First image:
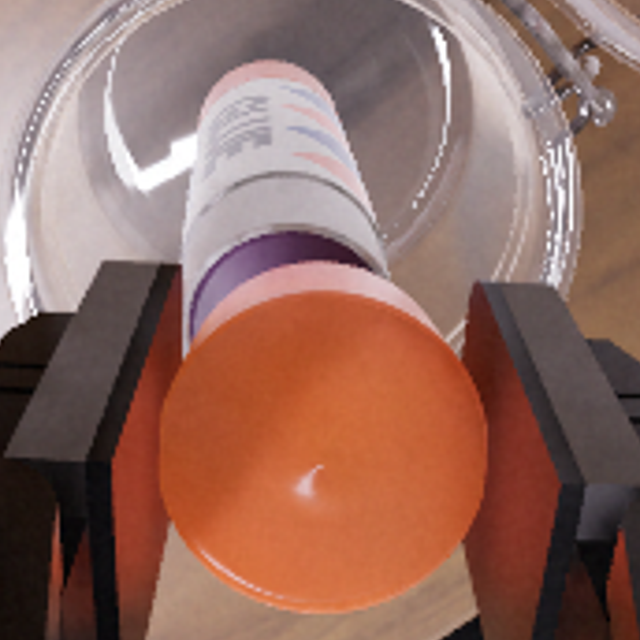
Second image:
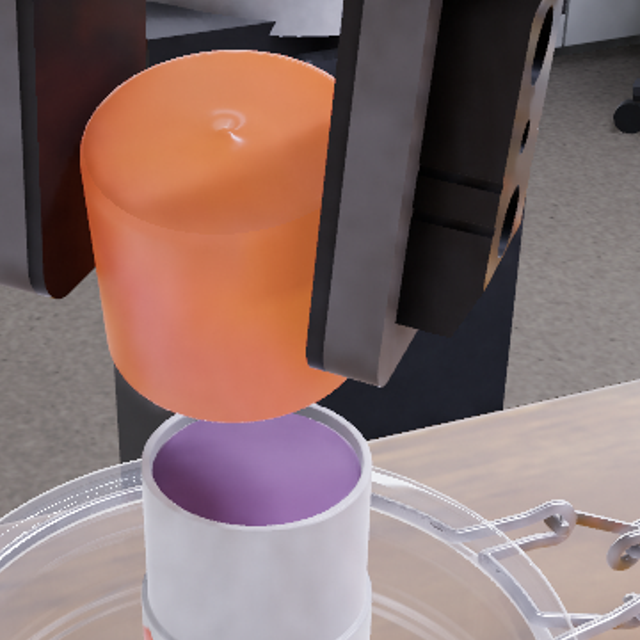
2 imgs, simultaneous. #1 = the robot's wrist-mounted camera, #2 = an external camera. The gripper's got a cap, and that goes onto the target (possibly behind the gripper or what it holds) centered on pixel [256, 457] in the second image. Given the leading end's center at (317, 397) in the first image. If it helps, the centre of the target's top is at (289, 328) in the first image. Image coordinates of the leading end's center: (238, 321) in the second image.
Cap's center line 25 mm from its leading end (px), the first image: (323, 462)
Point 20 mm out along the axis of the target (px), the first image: (298, 410)
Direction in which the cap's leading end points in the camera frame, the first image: [-0.06, -0.17, 0.98]
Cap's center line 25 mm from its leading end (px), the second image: (225, 131)
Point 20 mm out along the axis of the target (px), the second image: (256, 298)
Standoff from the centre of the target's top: 16.6 mm
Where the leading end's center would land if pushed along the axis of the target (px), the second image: (239, 452)
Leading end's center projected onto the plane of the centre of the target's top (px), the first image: (307, 331)

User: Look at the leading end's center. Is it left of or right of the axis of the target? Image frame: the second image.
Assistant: Left

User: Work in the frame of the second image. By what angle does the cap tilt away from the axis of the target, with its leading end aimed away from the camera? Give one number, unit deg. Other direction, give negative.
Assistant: 15.3

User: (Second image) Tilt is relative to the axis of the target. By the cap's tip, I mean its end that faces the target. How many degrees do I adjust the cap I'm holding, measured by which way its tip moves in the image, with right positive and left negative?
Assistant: -2.3°
